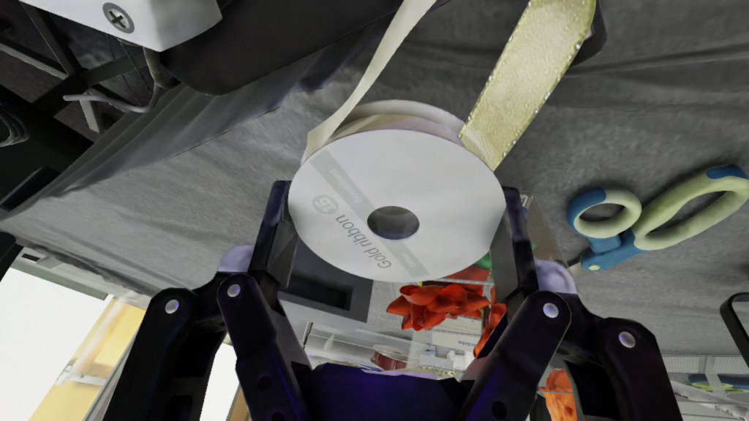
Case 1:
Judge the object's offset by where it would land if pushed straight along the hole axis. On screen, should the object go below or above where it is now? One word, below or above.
above
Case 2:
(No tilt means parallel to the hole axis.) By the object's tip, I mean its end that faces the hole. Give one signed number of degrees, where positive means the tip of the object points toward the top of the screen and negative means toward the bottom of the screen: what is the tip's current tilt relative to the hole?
-10.9
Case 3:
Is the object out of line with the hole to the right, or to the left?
right
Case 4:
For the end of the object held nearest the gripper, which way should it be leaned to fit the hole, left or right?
right
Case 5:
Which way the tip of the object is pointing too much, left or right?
It points too much to the right.
